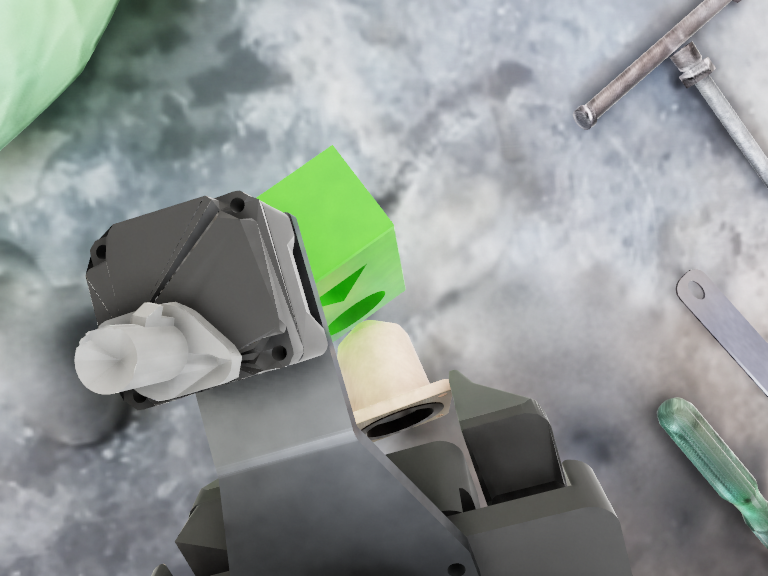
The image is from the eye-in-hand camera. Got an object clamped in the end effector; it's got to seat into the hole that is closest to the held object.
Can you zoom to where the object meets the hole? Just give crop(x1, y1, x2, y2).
crop(280, 280, 500, 500)
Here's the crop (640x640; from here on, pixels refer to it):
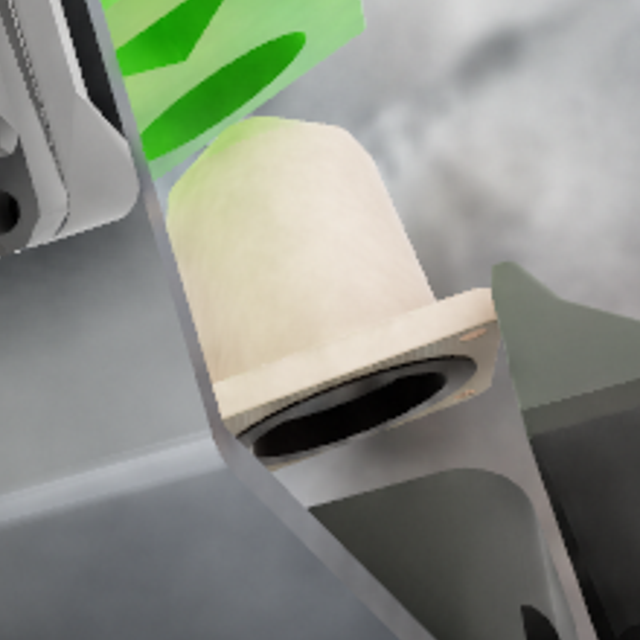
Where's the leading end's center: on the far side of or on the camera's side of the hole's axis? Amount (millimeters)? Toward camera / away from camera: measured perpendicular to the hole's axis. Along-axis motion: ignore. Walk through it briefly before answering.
Leading end at [246, 132], hole at [217, 98]
Gap along the axis ≈ 8.2 mm
Pushed straight in, it lands at [213, 86]
Its miss has a component of 12.5 px towards the camera
Scale that way ≈ 1.4 px/mm
Offset = 12.5 / 1.4 = 8.9 mm
=> 8.9 mm to the camera's side
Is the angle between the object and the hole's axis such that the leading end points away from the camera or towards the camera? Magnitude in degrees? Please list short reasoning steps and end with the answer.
If it were straight, the object would be seen about 80° from end-on
It's seen about 68° from end-on
Its back end leans 80 - 68 = 12° towards the camera, so its leading end points away from the camera
=> 12 degrees away
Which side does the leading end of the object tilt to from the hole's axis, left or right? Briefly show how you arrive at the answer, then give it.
Leading end at [246, 132]
30 mm back along its center line: [317, 327]
If it were straight, that would be at [370, 306]
The difference has a component of 55.2 px left
At about 7.37 px/mm, that's 55.2 / 7.37 = 7.5 mm
Its back end leans asin(7.5 / 30) = 14° that way, so its leading end points right
=> right
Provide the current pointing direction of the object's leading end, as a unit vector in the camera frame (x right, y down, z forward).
[-0.33, -0.84, 0.42]
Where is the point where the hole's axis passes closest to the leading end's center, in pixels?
[249, 143]
